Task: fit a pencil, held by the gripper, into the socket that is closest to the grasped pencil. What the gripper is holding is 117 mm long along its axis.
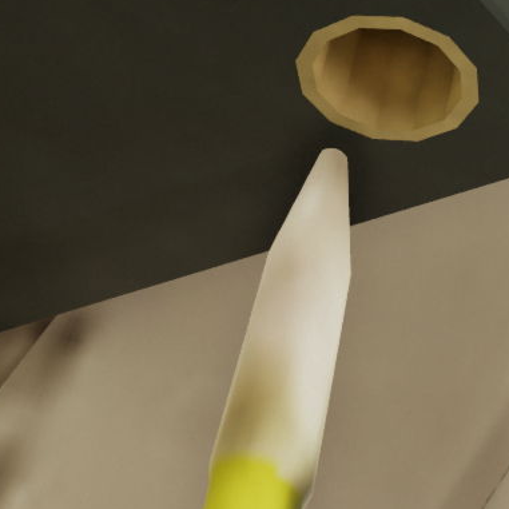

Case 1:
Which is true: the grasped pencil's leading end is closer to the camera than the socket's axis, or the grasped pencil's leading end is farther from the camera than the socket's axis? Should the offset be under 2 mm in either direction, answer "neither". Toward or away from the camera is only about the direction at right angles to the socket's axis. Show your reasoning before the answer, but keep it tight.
Leading end at [333, 156], socket at [387, 81]
Gap along the axis ≈ 0.8 mm
Pushed straight in, it lands at [336, 147]
Its miss has a component of 75.9 px farther from the camera
Scale that way ≈ 9.7 px/mm
Offset = 75.9 / 9.7 = 7.8 mm
So: farther
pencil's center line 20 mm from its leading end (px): [272, 426]
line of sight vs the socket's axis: 51°
